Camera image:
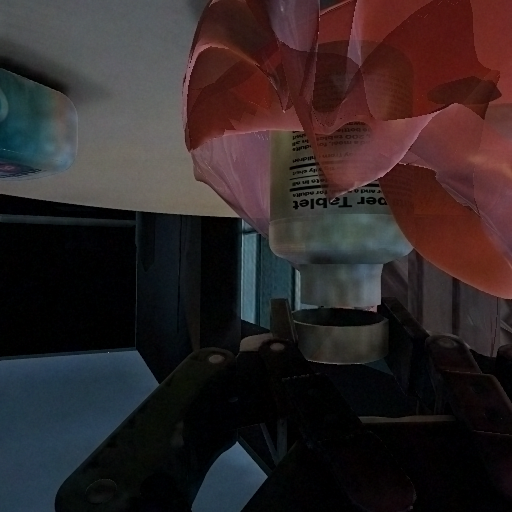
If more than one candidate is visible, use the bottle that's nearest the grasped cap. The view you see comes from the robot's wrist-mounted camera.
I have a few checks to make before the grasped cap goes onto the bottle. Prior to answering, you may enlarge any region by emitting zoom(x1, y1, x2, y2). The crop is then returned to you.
zoom(270, 260, 430, 420)
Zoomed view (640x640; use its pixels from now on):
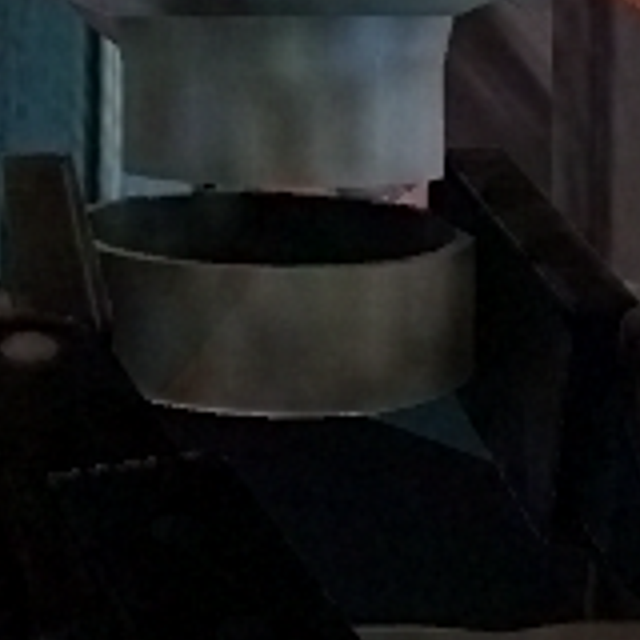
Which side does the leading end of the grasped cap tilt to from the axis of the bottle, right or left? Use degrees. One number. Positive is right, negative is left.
0
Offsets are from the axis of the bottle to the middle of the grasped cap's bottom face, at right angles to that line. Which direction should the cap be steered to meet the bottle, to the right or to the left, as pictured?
It should be steered to the right.
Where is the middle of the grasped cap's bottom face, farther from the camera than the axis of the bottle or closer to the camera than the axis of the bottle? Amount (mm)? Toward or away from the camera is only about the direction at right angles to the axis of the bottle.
Can't tell exactly from this view: probably between 5.0 mm closer and 12.0 mm farther. A closer look or another angle would help.
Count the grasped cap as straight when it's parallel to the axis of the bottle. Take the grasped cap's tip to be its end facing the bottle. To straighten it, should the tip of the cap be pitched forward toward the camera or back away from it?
The tip should be pitched back away from the camera.
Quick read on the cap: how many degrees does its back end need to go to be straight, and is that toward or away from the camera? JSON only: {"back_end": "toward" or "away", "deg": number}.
{"back_end": "toward", "deg": 4}
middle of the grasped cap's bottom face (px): [262, 225]
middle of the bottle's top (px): [280, 171]
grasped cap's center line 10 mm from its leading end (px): [262, 327]
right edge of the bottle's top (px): [445, 173]
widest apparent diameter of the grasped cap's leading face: 415 px
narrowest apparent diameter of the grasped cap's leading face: 80 px
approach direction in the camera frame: [0.00, -1.00, 0.02]
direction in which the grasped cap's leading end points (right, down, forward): [-0.01, -1.00, -0.05]
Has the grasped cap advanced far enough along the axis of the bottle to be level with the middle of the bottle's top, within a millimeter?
no
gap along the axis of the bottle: 5.0 mm
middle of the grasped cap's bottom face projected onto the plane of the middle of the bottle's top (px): [262, 173]
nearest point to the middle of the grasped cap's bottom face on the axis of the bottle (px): [280, 222]
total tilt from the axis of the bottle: 4 deg
